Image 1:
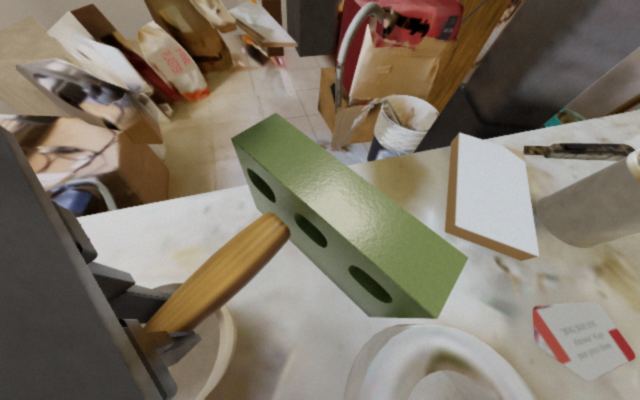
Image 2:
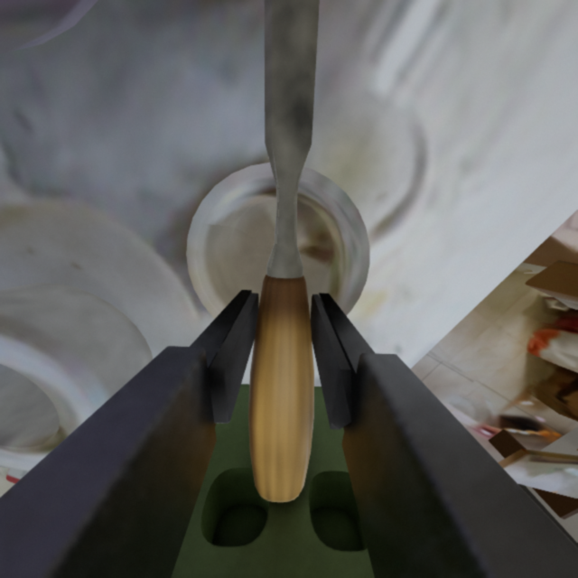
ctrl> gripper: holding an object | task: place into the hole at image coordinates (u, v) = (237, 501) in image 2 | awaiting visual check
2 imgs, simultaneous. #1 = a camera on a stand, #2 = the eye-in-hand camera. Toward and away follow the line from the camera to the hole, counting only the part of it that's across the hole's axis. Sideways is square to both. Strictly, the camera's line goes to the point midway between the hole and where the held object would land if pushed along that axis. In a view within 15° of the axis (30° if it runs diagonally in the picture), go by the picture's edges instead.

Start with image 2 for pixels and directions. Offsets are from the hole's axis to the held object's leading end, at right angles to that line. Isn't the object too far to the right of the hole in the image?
Yes

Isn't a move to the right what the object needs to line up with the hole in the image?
No

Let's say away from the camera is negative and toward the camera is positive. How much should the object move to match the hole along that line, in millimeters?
+0.8 mm

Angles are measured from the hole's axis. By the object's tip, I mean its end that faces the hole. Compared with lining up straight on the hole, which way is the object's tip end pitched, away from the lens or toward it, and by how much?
Toward the lens, 4°

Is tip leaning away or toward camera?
toward
